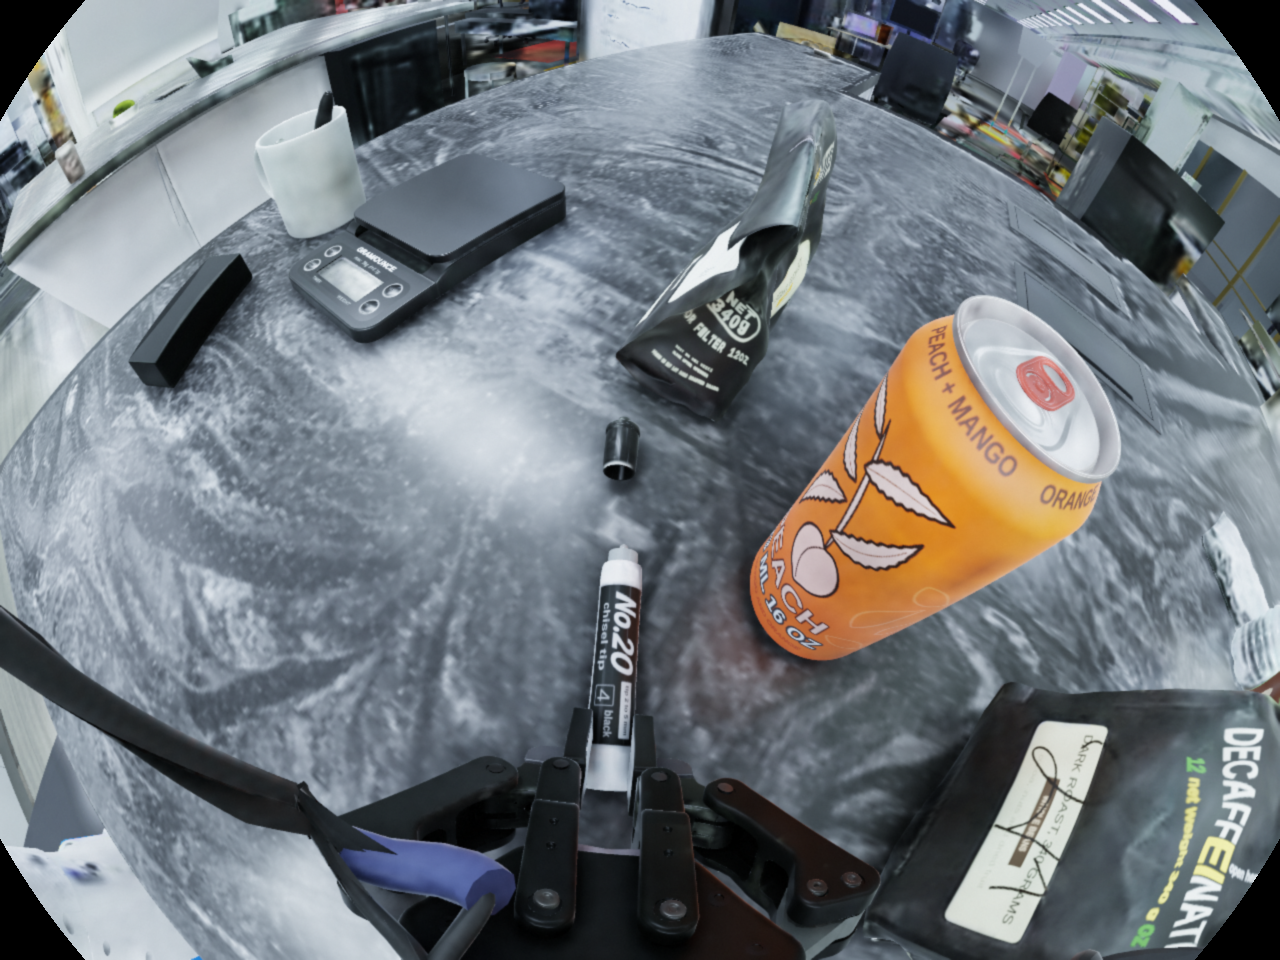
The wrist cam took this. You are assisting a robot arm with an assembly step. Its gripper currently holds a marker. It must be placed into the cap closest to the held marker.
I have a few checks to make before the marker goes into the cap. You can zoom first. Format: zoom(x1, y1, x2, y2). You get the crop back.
zoom(480, 380, 750, 650)
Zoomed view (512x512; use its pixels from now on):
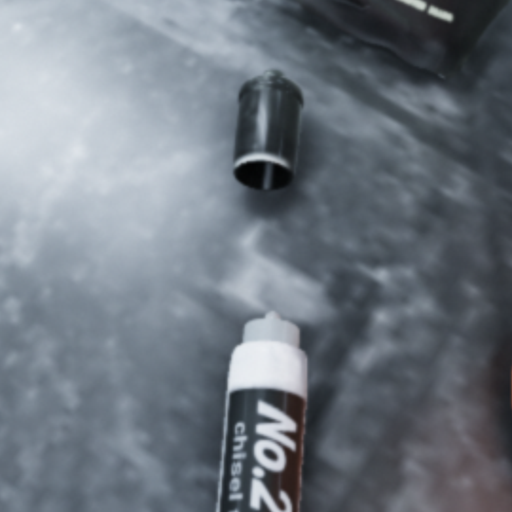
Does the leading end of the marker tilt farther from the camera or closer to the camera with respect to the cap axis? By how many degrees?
farther, 1 deg
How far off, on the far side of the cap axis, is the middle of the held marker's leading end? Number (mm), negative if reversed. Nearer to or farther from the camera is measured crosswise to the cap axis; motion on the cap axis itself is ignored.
-2.3
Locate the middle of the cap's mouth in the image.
(263, 175)
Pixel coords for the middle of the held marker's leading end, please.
(273, 312)
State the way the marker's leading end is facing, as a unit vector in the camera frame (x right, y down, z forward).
[0.06, -0.85, 0.52]
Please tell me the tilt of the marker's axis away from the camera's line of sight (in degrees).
66 deg
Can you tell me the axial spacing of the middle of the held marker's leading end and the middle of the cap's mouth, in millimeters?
37.2 mm
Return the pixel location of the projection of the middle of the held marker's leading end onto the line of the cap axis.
(249, 313)
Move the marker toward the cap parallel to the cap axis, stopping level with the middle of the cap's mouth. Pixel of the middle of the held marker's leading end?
(285, 173)
